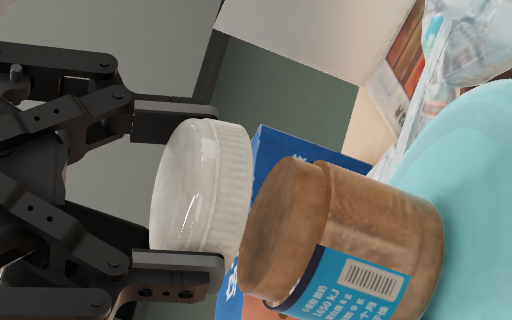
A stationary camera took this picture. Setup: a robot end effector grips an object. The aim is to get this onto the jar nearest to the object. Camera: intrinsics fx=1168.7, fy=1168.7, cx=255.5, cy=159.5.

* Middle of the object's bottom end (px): [224, 204]
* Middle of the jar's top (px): [266, 223]
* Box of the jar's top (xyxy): [236, 155, 297, 293]
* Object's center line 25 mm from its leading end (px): [168, 194]
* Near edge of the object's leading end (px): [249, 212]
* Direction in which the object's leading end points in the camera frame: [0.93, 0.18, 0.32]
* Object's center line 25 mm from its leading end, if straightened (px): [170, 185]
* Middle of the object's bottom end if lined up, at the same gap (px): [226, 210]
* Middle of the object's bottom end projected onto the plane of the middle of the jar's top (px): [262, 218]
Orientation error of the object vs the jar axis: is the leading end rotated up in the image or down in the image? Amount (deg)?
Up, 9°
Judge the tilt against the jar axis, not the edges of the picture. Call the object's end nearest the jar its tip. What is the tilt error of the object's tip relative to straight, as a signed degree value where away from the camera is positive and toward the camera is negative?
+4°
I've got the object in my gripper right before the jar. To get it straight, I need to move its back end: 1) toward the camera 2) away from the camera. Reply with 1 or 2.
2
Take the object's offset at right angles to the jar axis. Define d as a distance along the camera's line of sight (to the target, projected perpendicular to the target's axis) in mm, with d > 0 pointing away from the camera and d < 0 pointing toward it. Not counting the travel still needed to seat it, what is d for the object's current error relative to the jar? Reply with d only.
7.5
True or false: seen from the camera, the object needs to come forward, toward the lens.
True
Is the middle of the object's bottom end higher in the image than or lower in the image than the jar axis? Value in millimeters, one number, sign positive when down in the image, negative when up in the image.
-2.0
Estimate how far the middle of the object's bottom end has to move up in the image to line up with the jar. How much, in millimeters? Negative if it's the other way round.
-2.0
